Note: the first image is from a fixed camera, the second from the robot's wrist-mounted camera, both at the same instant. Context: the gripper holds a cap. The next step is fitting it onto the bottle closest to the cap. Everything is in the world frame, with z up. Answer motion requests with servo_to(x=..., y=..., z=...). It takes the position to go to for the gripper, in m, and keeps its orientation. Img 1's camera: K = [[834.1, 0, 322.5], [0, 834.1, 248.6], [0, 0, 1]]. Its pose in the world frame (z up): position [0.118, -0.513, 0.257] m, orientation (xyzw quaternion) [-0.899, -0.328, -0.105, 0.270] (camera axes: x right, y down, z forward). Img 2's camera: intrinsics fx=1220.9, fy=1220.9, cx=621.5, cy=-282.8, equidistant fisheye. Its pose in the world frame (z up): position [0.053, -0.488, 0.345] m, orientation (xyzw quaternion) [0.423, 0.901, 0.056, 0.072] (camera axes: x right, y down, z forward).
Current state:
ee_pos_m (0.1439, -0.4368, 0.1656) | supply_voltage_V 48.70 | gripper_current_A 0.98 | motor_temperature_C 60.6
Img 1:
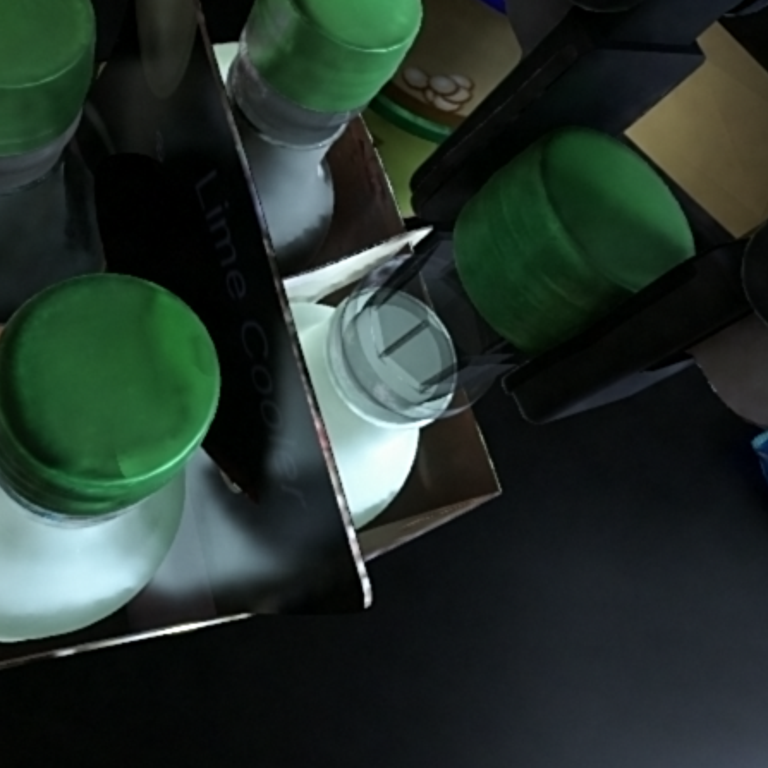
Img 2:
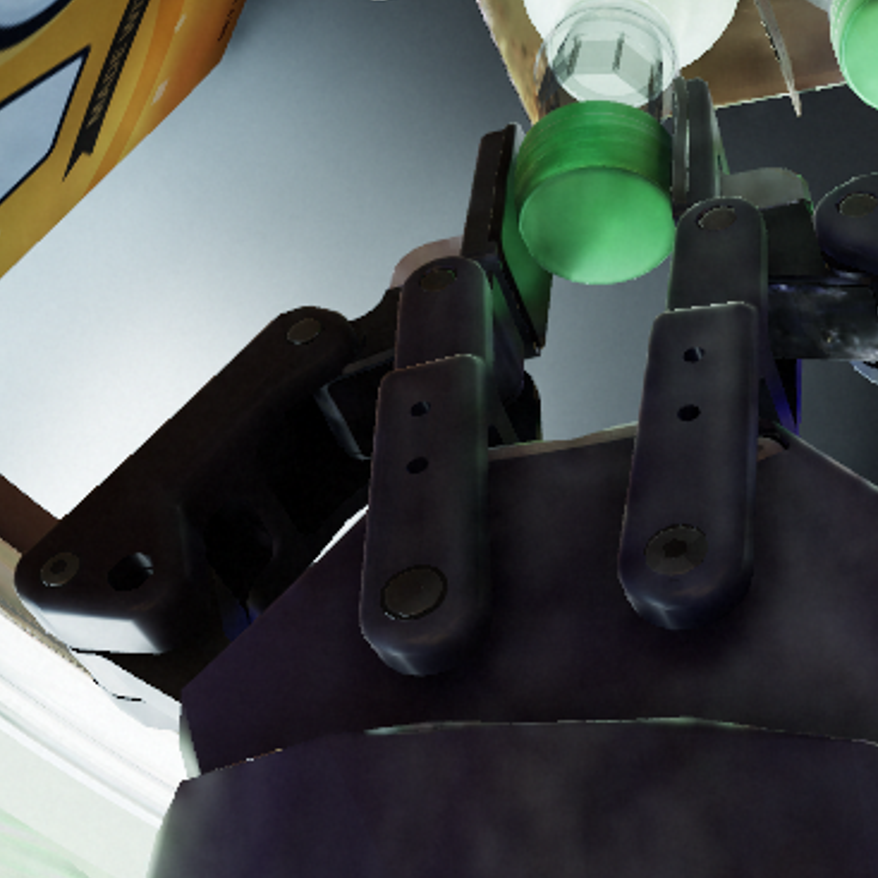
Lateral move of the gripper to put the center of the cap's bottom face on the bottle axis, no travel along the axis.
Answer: servo_to(x=0.1411, y=-0.4399, z=0.1656)
